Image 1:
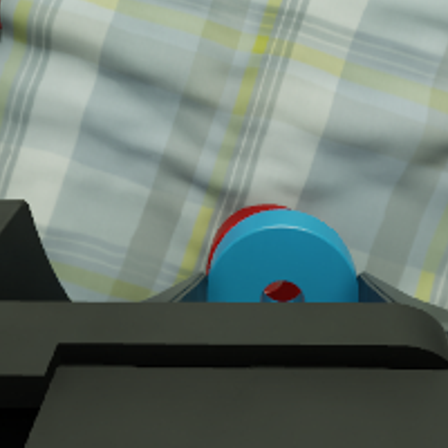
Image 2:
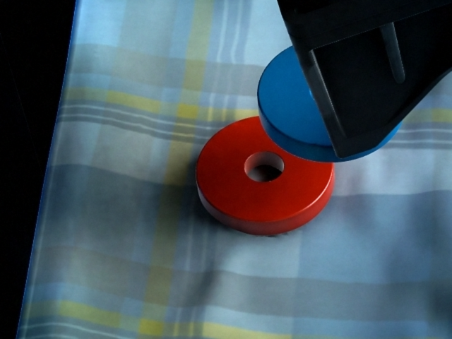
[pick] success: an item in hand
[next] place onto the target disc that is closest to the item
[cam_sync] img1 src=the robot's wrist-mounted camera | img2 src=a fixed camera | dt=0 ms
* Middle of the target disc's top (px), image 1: x=266, y=275
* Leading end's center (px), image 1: x=282, y=280
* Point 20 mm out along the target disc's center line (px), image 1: x=264, y=323
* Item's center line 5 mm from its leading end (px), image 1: x=282, y=294
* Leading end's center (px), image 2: x=331, y=106
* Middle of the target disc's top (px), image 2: x=264, y=166
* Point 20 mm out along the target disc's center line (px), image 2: x=259, y=126
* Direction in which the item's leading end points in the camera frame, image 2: [0.08, 0.62, 0.78]
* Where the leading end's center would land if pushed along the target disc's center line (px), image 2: x=335, y=167
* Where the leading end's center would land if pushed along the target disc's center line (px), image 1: x=283, y=217
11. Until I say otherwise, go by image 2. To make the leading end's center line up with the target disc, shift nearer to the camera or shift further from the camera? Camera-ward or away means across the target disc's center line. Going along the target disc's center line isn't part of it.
Further
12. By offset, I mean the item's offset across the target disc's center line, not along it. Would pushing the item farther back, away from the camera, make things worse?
No
